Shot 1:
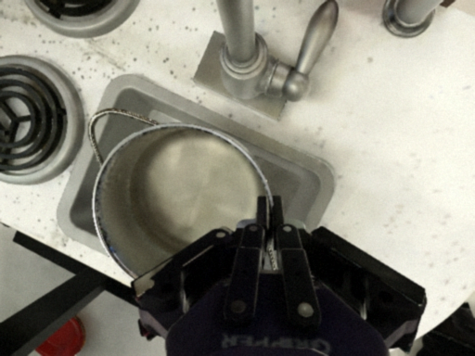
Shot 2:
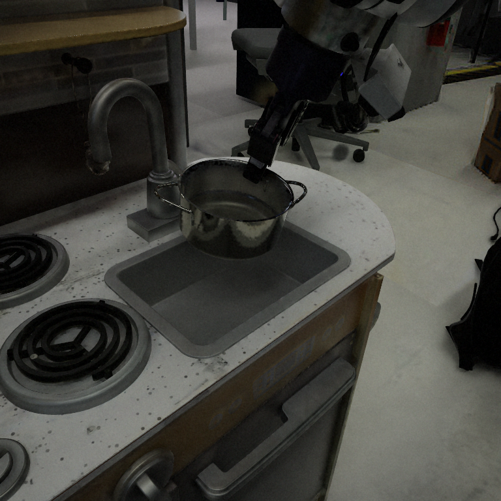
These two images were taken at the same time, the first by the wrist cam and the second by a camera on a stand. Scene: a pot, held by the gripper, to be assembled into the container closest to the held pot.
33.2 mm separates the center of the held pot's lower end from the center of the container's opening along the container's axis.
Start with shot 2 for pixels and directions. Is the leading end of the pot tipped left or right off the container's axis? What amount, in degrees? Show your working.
Leading end at (229, 231)
50 mm back along its center line: (235, 196)
If it were straight, that would be at (229, 194)
The difference has a component of 5.7 px right
At about 0.89 px/mm, that's 5.7 / 0.89 = 6.4 mm
Its tail end leans asin(6.4 / 50) = 7° that way, so its leading end points left
Answer: left, 7 degrees

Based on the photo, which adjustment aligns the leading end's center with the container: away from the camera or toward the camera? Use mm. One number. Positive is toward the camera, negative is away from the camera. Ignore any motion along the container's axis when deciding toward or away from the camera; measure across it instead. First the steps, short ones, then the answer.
Shot 2: leading end at (229, 231), container at (232, 265)
Shot 1: leading end at (201, 193), container at (190, 200)
Let g be the gap along the axis, d the offset away from shot 2's camera, and s the offset to the right in shot 2
s ≈ -4.6 mm
In shot 2 it looks 39.4 mm out along the axis: 0.81 g + 0.59 d = 39.4
In shot 1 it looks -11.7 mm out along the axis: 0.28 g - 0.95 d + 0.16 s = -11.7
Solving: g = 33.1 mm, d = 21.3 mm
Answer: 21.3

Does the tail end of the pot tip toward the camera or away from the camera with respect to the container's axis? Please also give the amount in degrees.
toward, 4 degrees

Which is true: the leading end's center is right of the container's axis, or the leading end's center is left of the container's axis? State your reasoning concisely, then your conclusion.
Leading end at (229, 231), container at (232, 265)
Gap along the axis ≈ 33.2 mm
Pushed straight in, it lands at (228, 254)
Its miss has a component of 3.8 px left
Scale that way ≈ 0.83 px/mm
Offset = 3.8 / 0.83 = 4.6 mm
Answer: left
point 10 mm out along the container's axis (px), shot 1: (188, 202)
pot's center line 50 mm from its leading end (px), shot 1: (185, 211)
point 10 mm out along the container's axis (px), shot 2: (232, 258)
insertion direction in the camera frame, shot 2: [-0.03, 0.82, 0.57]
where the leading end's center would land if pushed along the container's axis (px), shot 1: (207, 189)

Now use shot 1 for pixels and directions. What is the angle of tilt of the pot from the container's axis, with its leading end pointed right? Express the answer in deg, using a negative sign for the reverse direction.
1

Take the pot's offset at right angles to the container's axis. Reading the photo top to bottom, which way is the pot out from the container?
Toward the top

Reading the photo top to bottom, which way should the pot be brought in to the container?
Toward the bottom
